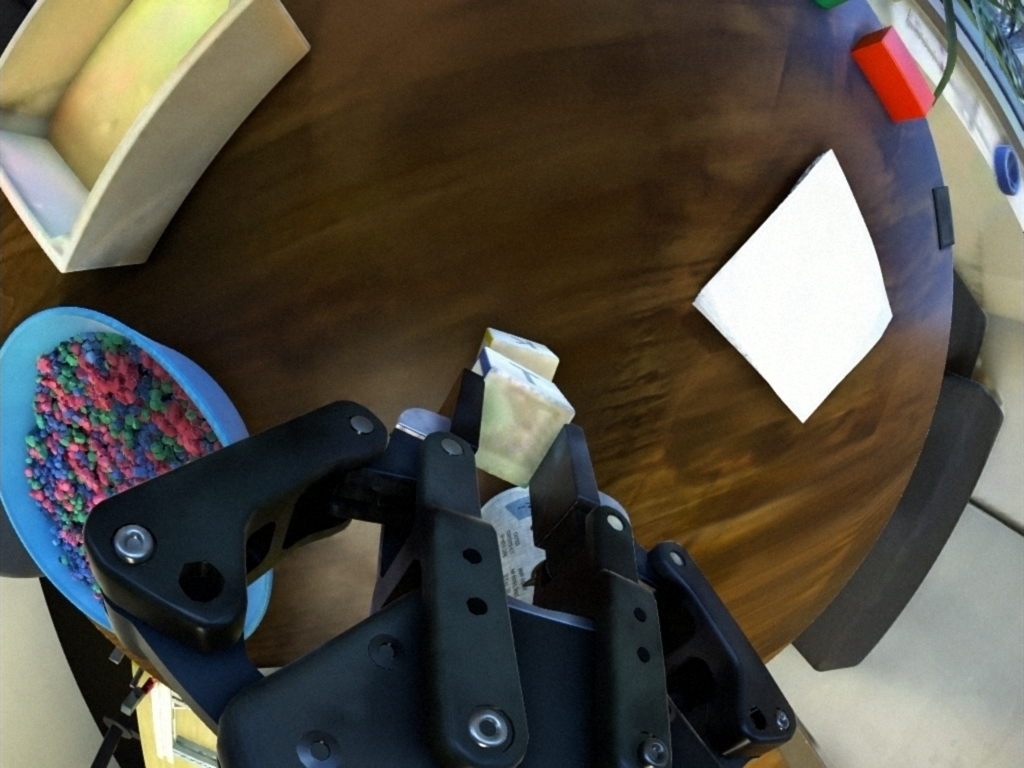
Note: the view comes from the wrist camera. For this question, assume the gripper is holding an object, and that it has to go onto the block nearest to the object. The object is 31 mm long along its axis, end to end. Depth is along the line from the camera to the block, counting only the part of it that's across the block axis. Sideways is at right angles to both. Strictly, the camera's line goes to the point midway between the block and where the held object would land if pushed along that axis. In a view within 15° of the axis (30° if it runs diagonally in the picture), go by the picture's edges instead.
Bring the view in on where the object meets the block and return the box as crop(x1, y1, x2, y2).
crop(350, 270, 590, 510)
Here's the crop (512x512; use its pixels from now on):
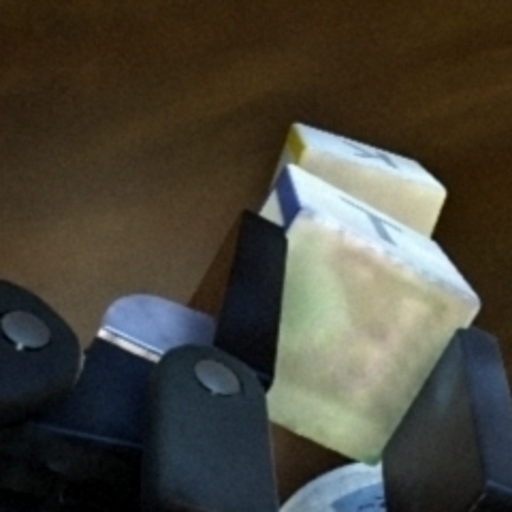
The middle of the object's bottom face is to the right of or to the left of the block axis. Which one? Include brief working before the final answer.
Leading end at (319, 277), block at (352, 239)
Gap along the axis ≈ 21.9 mm
Pushed straight on, it lands at (305, 242)
Its miss has a component of 44.3 px to the left
Scale that way ≈ 5.25 px/mm
Offset = 44.3 / 5.25 = 8.4 mm
Answer: left
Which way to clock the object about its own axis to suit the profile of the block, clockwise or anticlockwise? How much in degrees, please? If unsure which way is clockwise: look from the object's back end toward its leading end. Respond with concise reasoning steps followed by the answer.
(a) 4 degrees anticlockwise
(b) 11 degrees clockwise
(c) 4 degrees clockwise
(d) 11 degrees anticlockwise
Across its leading end, its midline runs from (276, 350) to (363, 202)
Matched to the block, that would run from (291, 356) to (348, 195)
So it's rolled about 11° clockwise
Answer: d
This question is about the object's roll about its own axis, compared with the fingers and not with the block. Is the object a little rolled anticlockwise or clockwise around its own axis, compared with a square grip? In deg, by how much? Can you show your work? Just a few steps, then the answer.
Across its leading end, its midline runs from (276, 350) to (363, 202)
Square in the fingers, that would run from (277, 351) to (362, 201)
So it's rolled about 1° clockwise
Answer: 1 degree clockwise
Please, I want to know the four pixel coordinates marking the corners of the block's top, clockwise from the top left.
(304, 142), (450, 190), (398, 328), (255, 288)
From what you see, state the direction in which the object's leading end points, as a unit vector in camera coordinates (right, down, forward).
[-0.13, -0.27, 0.95]
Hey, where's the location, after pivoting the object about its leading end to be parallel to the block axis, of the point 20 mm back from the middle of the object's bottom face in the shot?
(334, 318)
